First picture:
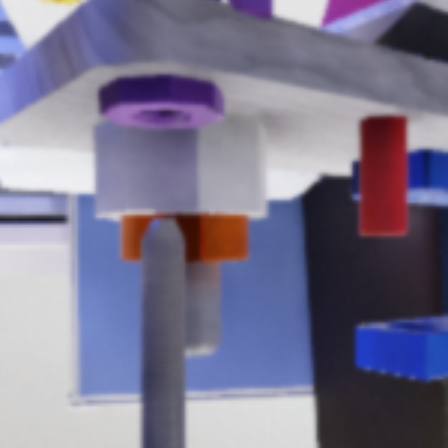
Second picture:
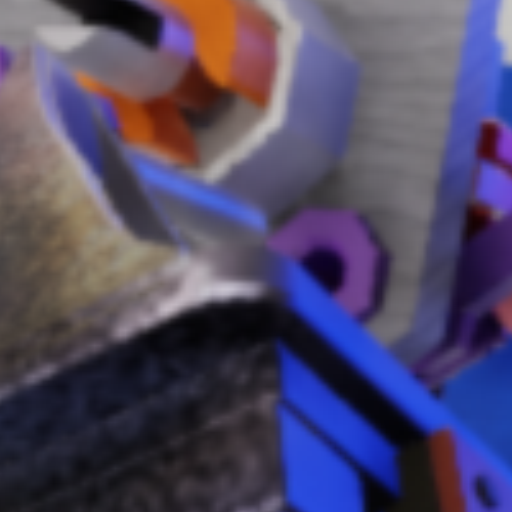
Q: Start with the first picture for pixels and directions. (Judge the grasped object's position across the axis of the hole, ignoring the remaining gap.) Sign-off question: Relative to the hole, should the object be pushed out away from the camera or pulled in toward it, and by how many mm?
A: In toward the camera, 2 mm
